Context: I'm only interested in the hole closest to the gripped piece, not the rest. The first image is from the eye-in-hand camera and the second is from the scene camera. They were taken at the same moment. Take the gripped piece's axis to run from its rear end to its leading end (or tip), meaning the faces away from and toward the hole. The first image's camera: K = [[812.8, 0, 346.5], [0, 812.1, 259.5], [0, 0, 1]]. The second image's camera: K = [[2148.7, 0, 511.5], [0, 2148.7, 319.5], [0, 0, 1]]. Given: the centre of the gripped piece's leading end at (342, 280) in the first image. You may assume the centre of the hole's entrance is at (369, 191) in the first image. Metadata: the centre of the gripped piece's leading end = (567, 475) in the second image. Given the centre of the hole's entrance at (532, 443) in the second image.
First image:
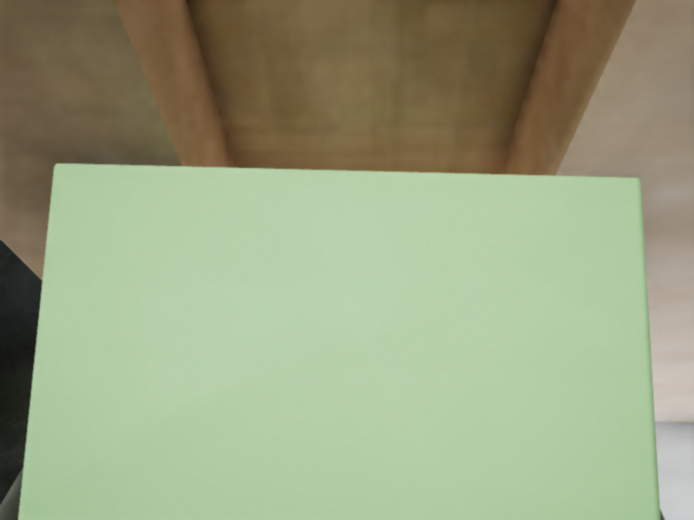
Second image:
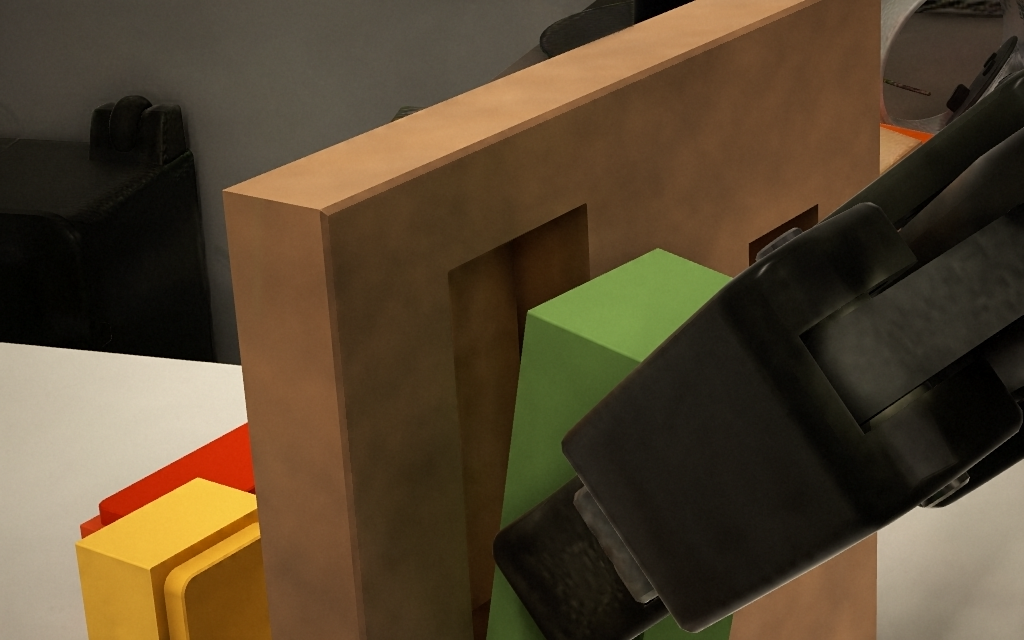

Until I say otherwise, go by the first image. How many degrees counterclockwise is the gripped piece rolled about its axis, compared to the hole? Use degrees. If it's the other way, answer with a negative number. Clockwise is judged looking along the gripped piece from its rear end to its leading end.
-1.9
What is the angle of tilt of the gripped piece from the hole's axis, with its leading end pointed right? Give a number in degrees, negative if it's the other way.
0.5
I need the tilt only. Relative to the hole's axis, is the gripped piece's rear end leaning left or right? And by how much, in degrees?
Left, 0.5°
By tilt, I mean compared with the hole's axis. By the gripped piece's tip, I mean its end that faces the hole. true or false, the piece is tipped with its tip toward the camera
true
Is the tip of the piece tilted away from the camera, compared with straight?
No
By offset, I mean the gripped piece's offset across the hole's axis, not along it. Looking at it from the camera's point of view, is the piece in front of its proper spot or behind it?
behind
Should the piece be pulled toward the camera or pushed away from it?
pulled
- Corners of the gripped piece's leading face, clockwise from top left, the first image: (52, 161), (643, 176), (461, 328), (218, 322)
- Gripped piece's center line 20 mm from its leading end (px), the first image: (337, 506)
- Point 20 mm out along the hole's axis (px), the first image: (368, 403)
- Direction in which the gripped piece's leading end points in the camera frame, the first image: [0.02, -0.98, 0.21]
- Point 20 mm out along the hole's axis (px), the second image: (645, 473)
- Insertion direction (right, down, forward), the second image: [-0.80, -0.18, 0.57]
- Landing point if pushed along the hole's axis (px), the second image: (523, 463)
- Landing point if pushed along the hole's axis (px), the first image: (344, 201)
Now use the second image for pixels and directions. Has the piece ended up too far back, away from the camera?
No
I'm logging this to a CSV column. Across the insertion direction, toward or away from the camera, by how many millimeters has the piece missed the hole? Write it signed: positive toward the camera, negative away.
0.9
